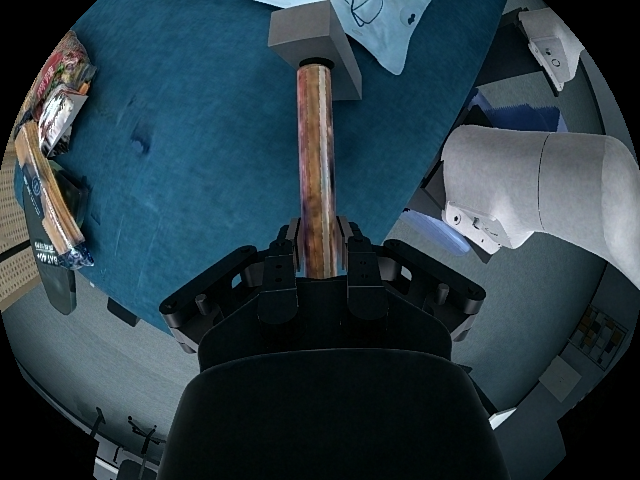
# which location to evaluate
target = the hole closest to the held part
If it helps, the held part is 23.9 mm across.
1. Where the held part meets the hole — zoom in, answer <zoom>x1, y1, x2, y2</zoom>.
<zoom>230, 30, 400, 200</zoom>
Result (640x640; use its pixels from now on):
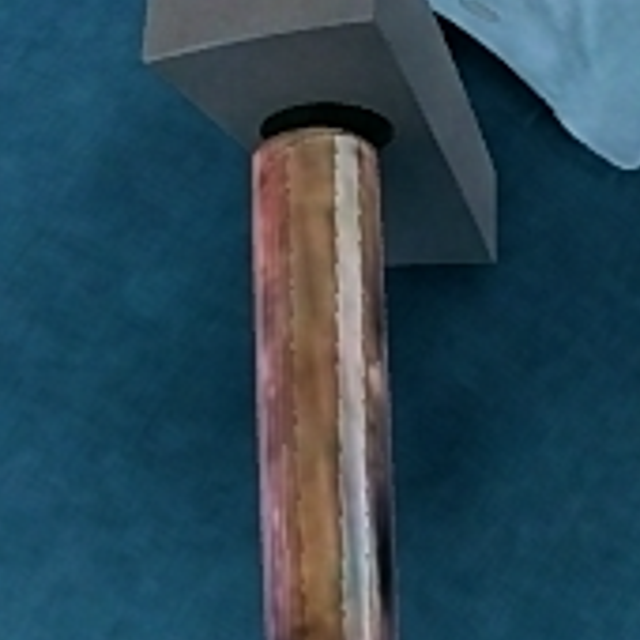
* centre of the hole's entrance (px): [327, 132]
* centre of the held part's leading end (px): [314, 152]
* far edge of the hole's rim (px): [326, 157]
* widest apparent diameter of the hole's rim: 134 px
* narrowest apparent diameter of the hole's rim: 55 px
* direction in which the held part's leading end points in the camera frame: [-0.04, -0.97, -0.22]
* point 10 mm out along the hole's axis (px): [326, 174]
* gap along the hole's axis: 4.7 mm
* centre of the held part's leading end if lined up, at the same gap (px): [326, 151]
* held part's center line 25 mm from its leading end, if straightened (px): [310, 265]

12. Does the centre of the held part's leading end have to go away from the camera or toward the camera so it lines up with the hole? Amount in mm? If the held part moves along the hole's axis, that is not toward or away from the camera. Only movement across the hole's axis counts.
0.4 mm toward

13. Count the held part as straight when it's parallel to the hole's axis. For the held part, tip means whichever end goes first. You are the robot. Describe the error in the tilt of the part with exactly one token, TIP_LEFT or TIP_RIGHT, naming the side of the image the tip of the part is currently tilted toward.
TIP_LEFT

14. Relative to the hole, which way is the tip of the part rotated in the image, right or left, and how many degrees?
Left, 3.1 degrees

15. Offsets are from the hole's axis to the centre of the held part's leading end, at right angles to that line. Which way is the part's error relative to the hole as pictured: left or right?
Left

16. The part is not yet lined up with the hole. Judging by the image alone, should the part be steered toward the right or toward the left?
Toward the right
